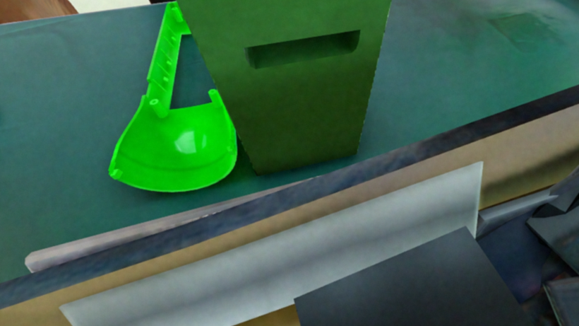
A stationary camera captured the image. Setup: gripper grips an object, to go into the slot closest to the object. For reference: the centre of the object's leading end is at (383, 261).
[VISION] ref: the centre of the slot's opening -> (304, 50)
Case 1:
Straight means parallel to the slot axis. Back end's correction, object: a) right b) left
b
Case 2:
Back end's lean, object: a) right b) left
a
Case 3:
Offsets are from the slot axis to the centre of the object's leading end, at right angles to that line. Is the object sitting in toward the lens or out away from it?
in
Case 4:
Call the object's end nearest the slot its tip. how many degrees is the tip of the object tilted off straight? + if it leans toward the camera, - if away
+2°
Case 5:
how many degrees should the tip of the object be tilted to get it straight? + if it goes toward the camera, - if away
-2°
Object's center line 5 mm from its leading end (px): (398, 294)
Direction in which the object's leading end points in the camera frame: [-0.34, -0.78, 0.53]
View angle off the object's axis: 87°
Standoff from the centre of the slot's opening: 63 mm
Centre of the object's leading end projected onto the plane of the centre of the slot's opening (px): (303, 42)
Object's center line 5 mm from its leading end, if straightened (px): (395, 295)
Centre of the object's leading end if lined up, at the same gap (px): (380, 264)
